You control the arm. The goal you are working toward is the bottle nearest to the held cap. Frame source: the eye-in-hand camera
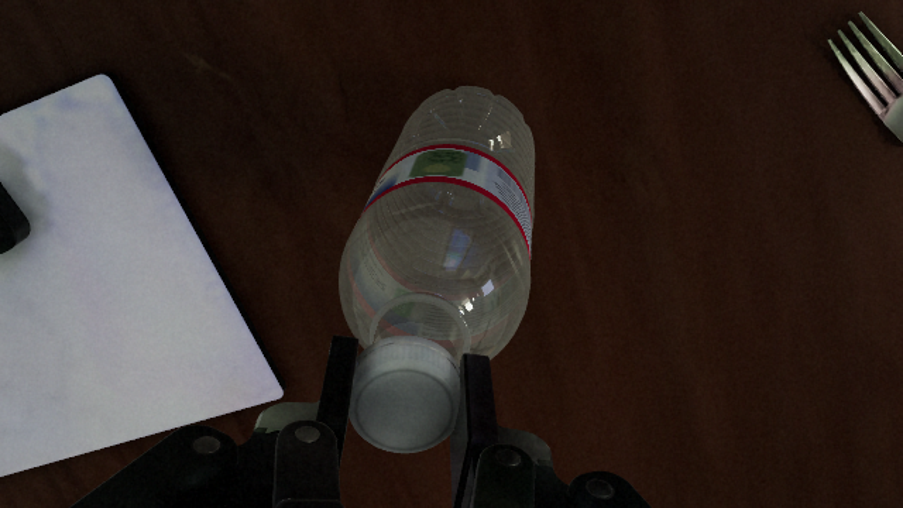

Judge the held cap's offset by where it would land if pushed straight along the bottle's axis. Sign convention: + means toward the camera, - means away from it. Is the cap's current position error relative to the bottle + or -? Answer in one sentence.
The error is +.
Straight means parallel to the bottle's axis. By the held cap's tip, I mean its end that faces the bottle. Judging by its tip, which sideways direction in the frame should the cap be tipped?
Right
